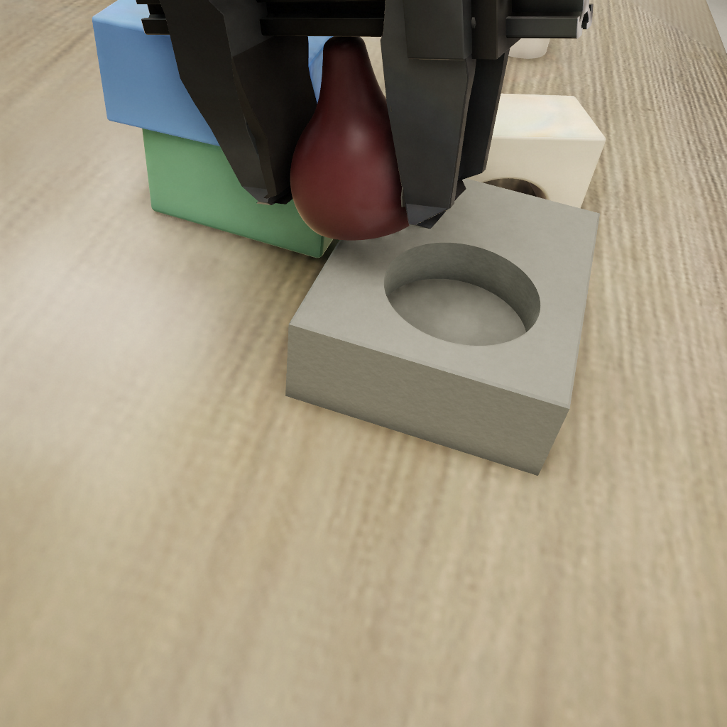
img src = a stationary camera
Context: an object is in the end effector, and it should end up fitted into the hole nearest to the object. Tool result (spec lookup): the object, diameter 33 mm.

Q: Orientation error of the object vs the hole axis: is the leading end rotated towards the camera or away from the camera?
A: towards
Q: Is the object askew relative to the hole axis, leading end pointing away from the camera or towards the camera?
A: towards
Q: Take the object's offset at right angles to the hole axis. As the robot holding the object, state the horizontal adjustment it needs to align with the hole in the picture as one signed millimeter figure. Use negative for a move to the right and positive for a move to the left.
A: -26.8 mm
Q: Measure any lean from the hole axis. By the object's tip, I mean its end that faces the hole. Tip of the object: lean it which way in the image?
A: Left
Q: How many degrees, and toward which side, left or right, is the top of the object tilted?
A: 14 degrees, left
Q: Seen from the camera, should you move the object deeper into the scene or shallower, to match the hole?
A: Shallower
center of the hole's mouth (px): [462, 290]
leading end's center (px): [364, 214]
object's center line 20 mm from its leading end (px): [354, 132]
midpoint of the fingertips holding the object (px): [362, 198]
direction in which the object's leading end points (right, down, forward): [0.11, 0.80, 0.59]
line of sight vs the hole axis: 52 degrees
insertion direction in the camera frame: [-0.11, 0.70, 0.71]
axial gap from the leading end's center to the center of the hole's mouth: 11.3 mm
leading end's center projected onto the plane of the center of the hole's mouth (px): [359, 251]
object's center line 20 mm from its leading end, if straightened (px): [374, 138]
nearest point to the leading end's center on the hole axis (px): [472, 253]
